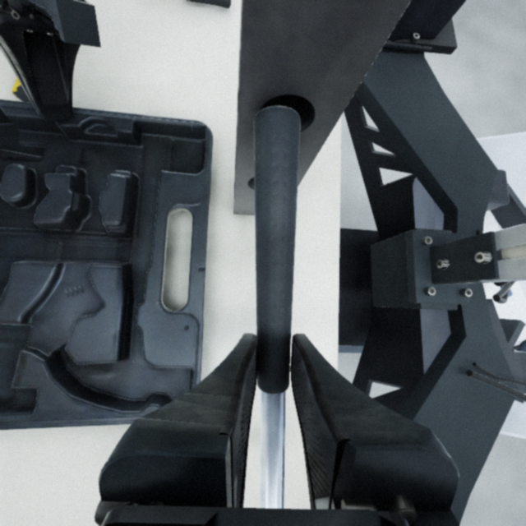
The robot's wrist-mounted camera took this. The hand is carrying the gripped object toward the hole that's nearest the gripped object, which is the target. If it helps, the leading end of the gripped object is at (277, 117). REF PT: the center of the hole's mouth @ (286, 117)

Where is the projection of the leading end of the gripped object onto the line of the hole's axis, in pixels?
(286, 121)

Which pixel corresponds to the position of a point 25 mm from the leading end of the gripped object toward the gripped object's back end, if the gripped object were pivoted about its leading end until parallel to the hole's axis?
(276, 166)

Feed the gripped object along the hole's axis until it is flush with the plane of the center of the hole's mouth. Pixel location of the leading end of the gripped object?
(277, 113)

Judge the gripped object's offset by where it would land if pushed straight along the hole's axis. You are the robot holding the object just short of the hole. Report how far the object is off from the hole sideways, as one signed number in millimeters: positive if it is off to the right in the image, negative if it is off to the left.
-5 mm

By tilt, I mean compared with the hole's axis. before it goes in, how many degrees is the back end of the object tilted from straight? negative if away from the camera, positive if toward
-9.9°

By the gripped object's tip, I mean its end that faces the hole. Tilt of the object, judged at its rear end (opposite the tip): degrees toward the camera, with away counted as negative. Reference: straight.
-9.9°

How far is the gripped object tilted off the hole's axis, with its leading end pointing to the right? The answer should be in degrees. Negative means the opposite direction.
1.1

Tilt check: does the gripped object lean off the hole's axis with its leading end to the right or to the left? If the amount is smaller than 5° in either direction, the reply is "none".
none

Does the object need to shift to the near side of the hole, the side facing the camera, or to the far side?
far

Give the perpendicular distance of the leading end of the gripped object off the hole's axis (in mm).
5 mm
